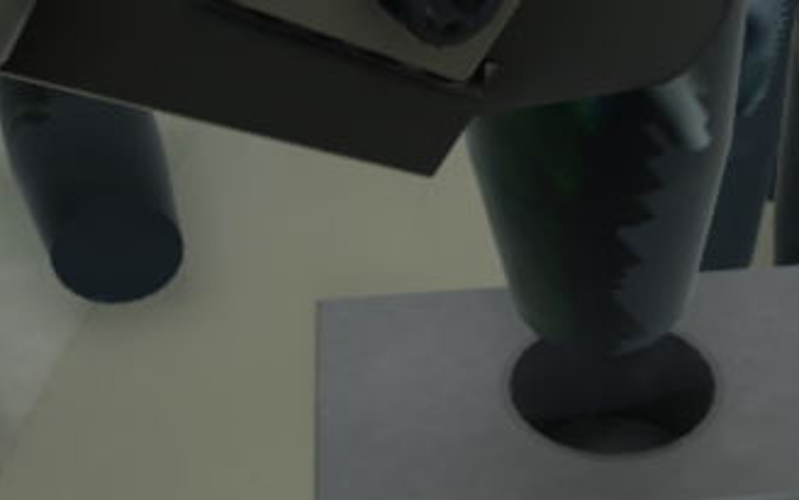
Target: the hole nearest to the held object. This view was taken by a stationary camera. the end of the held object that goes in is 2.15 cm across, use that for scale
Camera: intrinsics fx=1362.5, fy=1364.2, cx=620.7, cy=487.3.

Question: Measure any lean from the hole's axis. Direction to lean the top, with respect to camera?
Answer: Away from the camera.

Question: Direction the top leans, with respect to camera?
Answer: Toward the camera.

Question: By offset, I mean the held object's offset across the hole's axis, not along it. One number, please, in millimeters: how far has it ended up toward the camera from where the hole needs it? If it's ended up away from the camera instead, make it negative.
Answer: -1.3 mm

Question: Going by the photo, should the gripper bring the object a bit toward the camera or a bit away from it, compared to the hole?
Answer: A bit toward the camera, 1.3 mm.

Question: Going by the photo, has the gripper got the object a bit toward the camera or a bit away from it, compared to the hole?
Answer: A bit away from the camera, 1.3 mm.

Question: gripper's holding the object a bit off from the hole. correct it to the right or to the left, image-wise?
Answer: to the right

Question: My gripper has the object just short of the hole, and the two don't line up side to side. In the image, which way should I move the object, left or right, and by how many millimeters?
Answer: Right, 1.4 mm

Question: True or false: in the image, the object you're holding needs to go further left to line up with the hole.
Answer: False
